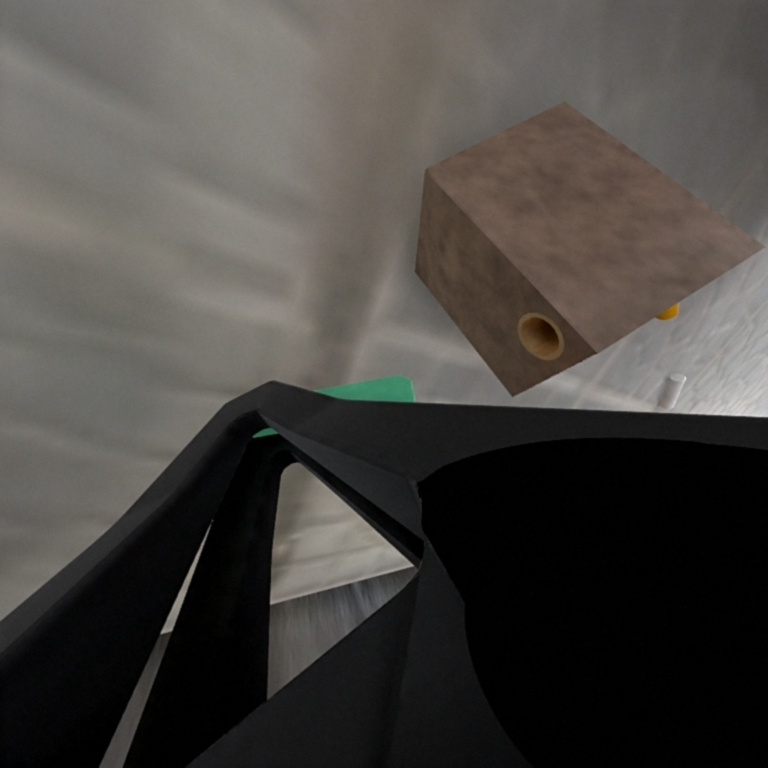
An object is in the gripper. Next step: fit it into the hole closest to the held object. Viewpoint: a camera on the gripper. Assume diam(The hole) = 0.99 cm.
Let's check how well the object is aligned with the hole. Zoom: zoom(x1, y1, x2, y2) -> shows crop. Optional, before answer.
zoom(320, 180, 670, 530)
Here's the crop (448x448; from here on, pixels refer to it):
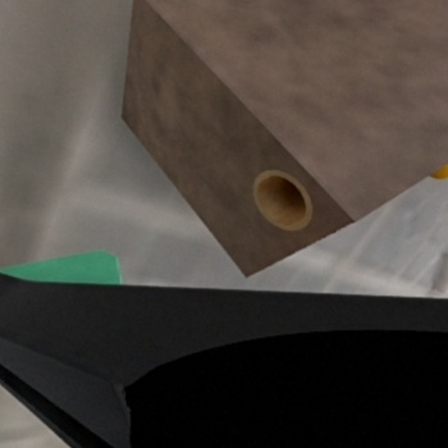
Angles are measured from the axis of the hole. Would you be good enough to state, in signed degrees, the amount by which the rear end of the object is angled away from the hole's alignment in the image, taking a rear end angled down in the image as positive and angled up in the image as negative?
-21°
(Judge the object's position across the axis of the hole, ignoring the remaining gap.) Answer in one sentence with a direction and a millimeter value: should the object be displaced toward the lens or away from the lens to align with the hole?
It should be displaced 4 mm toward the lens.
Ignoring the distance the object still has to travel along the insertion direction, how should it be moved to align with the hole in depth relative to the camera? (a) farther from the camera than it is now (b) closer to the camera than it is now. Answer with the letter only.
b
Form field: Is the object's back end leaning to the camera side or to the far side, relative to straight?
The back end leans 16° to the far side.
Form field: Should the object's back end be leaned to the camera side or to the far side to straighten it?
The back end should be leaned 16° to the camera side.
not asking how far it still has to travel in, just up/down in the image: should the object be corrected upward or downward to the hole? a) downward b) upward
a
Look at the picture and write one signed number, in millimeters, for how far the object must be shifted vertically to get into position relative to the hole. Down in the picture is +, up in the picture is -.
+4 mm
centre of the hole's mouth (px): [280, 201]
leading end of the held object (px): [118, 269]
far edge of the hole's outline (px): [263, 209]
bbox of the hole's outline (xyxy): [257, 175, 305, 225]
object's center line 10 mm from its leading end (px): [66, 279]
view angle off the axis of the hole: 52 degrees
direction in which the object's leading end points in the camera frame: [0.96, -0.18, -0.20]
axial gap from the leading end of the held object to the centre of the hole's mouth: 31 mm
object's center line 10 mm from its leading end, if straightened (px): [71, 297]
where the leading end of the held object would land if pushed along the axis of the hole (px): [253, 189]
